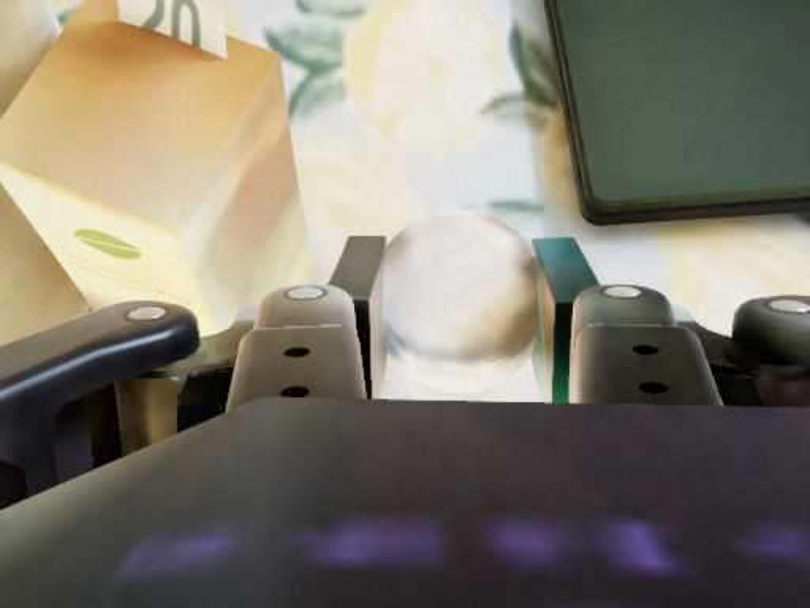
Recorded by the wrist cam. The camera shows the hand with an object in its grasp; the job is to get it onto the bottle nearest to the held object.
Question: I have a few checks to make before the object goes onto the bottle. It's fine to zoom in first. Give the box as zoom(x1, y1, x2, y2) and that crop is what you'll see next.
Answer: zoom(330, 180, 630, 480)
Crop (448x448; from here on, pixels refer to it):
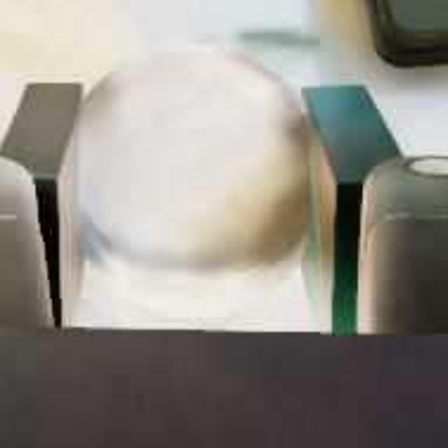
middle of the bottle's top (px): (204, 254)
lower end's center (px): (192, 203)
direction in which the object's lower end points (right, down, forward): [0.04, 0.36, 0.93]
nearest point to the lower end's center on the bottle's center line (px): (206, 243)
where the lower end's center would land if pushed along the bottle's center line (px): (190, 215)
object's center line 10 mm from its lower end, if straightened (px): (198, 166)
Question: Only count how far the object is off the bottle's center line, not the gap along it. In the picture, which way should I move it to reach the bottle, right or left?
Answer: right
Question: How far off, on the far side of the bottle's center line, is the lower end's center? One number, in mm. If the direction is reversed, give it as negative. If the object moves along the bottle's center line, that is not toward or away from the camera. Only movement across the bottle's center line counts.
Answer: 4.7
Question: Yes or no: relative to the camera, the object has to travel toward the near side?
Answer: Yes
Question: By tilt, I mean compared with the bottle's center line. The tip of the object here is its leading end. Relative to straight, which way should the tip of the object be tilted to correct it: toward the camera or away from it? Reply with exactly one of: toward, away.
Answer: toward
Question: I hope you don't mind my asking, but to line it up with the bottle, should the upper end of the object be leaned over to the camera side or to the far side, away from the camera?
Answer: Far side
